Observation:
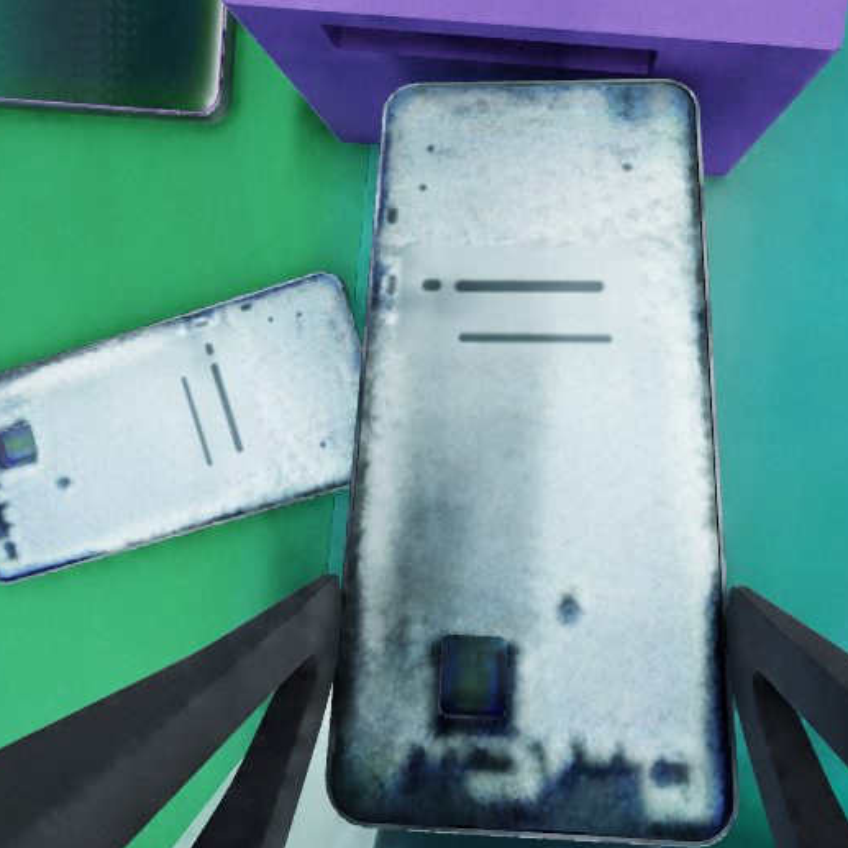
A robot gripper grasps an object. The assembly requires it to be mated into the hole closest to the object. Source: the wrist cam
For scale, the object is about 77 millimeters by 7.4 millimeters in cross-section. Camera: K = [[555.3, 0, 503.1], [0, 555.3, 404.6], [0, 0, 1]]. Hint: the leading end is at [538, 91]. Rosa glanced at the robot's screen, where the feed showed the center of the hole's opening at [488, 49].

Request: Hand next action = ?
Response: Swing the object's back end 4° left and 16° to the far side, pivoting on its leading end. Move the object 13.5 mm left and 5.1 mm to the near side. Then slide it straight in.
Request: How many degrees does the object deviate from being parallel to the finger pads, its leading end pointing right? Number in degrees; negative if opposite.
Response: 0
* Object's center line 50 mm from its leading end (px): [535, 274]
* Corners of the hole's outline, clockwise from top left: [320, 24], [659, 50], [650, 74], [335, 49]
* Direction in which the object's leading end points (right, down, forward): [0.03, -0.98, 0.22]
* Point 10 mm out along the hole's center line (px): [483, 92]
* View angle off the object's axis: 48°
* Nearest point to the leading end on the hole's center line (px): [486, 72]
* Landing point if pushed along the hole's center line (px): [541, 69]
